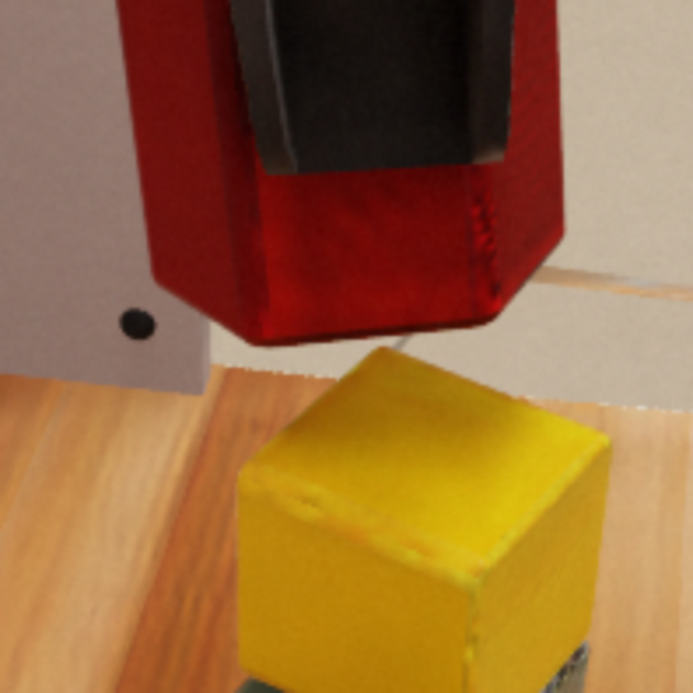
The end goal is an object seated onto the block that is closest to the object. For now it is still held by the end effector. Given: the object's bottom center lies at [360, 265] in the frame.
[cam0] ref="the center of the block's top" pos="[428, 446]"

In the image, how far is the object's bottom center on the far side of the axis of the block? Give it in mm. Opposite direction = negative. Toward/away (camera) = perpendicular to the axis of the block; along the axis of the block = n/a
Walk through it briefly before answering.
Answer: Bottom at [360, 265], block at [428, 446]
Gap along the axis ≈ 16.5 mm
Pushed straight on, it lands at [356, 396]
Its miss has a component of 47.4 px away from the camera
Scale that way ≈ 5.76 px/mm
Offset = 47.4 / 5.76 = 8.2 mm
=> 8.2
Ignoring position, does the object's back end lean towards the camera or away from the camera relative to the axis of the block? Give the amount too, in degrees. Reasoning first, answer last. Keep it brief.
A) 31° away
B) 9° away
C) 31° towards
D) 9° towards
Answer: If it were straight, the object would be seen about 57° from end-on
It's seen about 66° from end-on
Its back end leans 66 - 57 = 9° away from the camera, so its bottom points towards the camera
=> B
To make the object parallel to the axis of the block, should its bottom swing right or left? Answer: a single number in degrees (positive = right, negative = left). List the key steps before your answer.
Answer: Bottom at [360, 265]
10 mm back along its center line: [352, 172]
If it were straight, that would be at [363, 179]
The difference has a component of 10.8 px left
At about 10.12 px/mm, that's 10.8 / 10.12 = 1.1 mm
Its back end leans asin(1.1 / 10) = 6° that way, so its bottom points right
=> -6
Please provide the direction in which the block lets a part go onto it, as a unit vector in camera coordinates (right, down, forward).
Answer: [-0.05, 0.78, 0.63]
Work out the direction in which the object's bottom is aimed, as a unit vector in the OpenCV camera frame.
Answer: [0.05, 0.87, 0.49]
